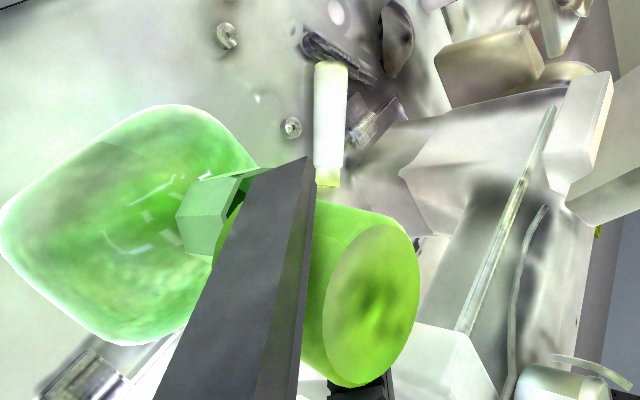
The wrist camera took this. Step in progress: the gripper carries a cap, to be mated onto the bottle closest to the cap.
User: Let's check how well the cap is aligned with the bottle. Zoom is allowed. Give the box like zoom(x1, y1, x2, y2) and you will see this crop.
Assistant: zoom(140, 90, 450, 400)
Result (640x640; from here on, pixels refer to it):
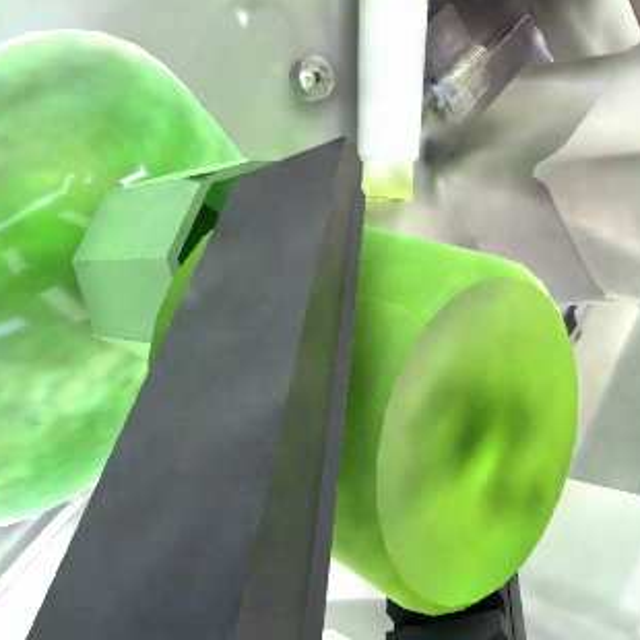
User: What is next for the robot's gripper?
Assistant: Tilt the cap's tail end 6 degrees up in the image and 2 degrees closer to the camera, pivoting on its leading end. Move the cap 10.3 mm up in the image and 3.4 mm farther from the camera. Then push it straight on.
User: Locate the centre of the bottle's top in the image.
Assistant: x=271, y=265
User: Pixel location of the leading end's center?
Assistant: x=278, y=346
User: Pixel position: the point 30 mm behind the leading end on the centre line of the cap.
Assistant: x=470, y=404
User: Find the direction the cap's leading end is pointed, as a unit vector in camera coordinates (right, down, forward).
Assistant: [-0.70, -0.07, 0.71]
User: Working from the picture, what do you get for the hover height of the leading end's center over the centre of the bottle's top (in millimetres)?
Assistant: 7.4 mm
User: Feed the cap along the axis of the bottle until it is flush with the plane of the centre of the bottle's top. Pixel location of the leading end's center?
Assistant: x=245, y=342
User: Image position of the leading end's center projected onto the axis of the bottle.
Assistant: x=305, y=265
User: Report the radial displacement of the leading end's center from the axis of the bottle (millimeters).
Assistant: 10.8 mm
